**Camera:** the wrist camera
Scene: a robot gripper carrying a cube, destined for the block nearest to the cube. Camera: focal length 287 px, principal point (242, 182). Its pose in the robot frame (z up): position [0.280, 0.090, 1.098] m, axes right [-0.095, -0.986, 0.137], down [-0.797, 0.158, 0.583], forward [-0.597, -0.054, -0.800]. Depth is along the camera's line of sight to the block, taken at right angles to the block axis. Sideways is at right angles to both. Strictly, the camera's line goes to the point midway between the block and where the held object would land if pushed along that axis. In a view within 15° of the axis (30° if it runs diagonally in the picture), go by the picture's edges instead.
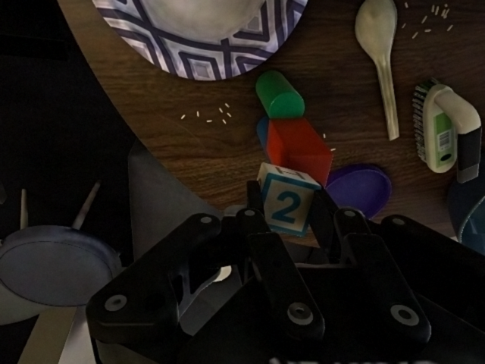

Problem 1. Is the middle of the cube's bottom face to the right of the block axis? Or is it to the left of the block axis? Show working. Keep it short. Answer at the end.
Leading end at (278, 190), block at (308, 174)
Gap along the axis ≈ 8.0 mm
Pushed straight on, it lands at (275, 182)
Its miss has a component of 33.2 px to the left
Scale that way ≈ 1.53 px/mm
Offset = 33.2 / 1.53 = 21.7 mm
Answer: Left
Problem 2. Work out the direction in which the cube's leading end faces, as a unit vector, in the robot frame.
[-0.37, -0.06, -0.93]
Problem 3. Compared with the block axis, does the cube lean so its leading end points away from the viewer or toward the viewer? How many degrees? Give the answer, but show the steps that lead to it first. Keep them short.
Leading end at (278, 190)
30 mm back along its center line: (286, 206)
If it were straight, that would be at (290, 223)
The difference has a component of 14.4 px toward the viewer
At about 1.3 px/mm, that's 14.4 / 1.3 = 11.1 mm
Its rear end leans asin(11.1 / 30) = 22° that way, so its leading end points away from the viewer
Answer: Away, 22°
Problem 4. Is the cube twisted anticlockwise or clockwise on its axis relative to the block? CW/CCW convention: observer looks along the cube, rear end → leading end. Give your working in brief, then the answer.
Across its leading end, its midline runs from (255, 184) to (300, 196)
Matched to the block, that would run from (254, 190) to (301, 190)
So it's rolled about 14° clockwise
Answer: Clockwise
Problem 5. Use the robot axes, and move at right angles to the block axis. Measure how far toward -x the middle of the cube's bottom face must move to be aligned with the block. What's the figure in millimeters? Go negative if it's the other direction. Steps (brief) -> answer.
Move to the right ≈ 21.6 mm, along [0.35, -0.94, 0.00]
Move away from the viewer ≈ 5.6 mm, along [-0.94, -0.35, 0.00]
x: 21.6 × 0.35 + 5.6 × -0.94 = 2.3 mm
Answer: -2.3
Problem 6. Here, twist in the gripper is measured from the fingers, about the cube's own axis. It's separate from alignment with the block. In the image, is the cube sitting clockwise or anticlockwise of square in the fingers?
clockwise
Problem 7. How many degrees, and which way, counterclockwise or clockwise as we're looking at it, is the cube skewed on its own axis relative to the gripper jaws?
13 degrees clockwise
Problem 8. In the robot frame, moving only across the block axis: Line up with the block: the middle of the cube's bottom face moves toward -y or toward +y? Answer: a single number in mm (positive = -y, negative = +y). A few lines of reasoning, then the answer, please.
Move to the right ≈ 21.6 mm, along [0.35, -0.94, 0.00]
Move away from the viewer ≈ 5.6 mm, along [-0.94, -0.35, 0.00]
y: 21.6 × -0.94 + 5.6 × -0.35 = -22.3 mm
Answer: 22.3
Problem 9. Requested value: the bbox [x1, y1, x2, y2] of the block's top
[283, 154, 334, 193]
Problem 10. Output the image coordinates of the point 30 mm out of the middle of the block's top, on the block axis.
(324, 204)
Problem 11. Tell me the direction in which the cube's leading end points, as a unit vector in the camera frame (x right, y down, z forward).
[-0.04, -0.25, 0.97]
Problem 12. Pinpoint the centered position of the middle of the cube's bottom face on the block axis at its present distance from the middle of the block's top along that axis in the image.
(312, 182)
